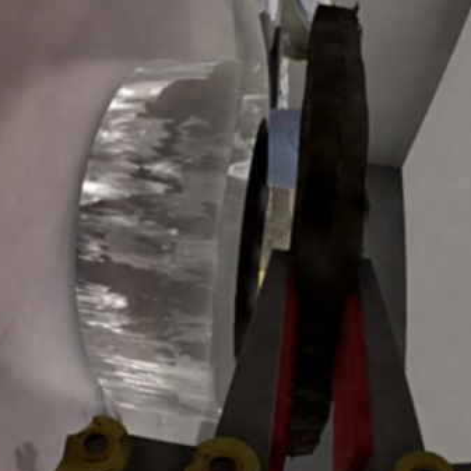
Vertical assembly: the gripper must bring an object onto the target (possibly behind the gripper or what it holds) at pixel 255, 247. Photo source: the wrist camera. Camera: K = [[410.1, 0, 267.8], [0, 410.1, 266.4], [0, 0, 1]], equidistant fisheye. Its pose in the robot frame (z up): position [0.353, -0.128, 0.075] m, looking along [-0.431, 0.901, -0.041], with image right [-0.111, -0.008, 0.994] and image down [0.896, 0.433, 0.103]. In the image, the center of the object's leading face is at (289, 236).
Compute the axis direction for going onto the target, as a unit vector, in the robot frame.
[0.00, 0.00, -1.00]
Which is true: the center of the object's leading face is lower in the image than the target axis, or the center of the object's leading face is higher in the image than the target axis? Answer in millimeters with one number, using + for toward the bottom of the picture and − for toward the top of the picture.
-7.2
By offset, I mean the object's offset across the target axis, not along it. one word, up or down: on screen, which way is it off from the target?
up
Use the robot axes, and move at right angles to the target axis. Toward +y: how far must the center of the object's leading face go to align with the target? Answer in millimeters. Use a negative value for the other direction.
21.3
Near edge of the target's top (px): (240, 249)
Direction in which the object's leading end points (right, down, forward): [-0.99, -0.10, 0.04]
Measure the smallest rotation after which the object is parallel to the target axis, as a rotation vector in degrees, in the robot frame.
[0, 0, 0]
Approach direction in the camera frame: [-0.99, -0.10, 0.04]
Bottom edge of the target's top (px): (243, 371)
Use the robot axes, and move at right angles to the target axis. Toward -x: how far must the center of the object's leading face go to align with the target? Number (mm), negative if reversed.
3.6
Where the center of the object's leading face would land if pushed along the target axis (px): (253, 232)
